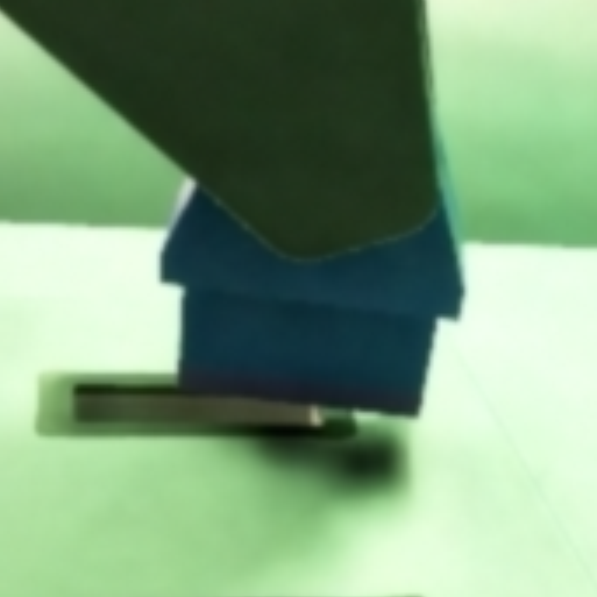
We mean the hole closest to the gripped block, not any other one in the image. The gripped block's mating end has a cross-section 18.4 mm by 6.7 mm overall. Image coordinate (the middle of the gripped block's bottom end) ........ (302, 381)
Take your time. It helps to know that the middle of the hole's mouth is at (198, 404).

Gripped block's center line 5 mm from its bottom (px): (308, 325)
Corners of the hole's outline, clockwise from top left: (72, 383), (313, 387), (326, 425), (70, 422)
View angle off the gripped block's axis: 57.1°
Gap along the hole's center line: 3.6 mm
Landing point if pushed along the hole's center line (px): (300, 423)
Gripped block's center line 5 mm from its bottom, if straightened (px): (305, 319)

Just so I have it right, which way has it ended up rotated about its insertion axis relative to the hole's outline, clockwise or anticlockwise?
Clockwise

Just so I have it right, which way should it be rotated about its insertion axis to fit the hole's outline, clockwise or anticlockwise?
Anticlockwise

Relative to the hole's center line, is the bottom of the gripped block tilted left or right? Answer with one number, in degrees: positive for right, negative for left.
-1.9

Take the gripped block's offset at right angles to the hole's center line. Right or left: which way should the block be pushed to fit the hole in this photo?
It should be pushed to the left.

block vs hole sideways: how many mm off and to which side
8.0 mm, right

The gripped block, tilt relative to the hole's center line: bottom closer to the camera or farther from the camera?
Farther

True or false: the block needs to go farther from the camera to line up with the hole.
True

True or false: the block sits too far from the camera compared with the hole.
False
